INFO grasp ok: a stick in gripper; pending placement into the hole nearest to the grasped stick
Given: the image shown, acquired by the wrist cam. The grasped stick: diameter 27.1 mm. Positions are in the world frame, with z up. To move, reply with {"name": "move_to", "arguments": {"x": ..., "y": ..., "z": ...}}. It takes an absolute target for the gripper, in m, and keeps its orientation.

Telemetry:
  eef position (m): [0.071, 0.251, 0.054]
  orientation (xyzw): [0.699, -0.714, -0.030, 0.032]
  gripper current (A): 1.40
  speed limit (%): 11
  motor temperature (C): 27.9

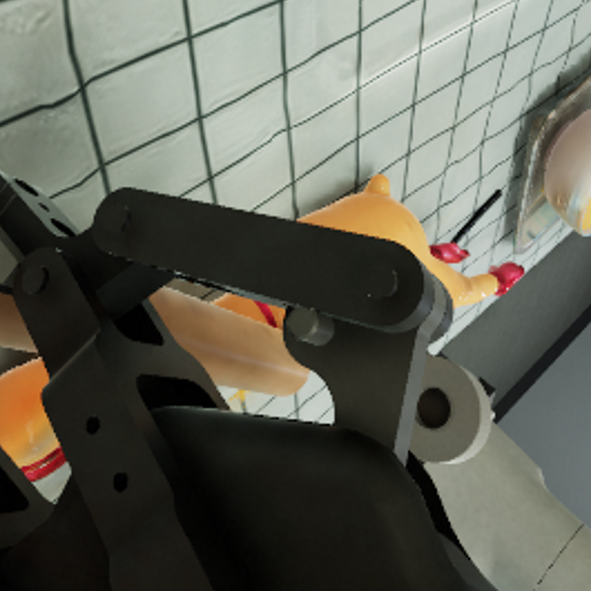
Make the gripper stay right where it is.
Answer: {"name": "move_to", "arguments": {"x": 0.071, "y": 0.251, "z": 0.054}}

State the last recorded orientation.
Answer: [0.699, -0.714, -0.030, 0.032]
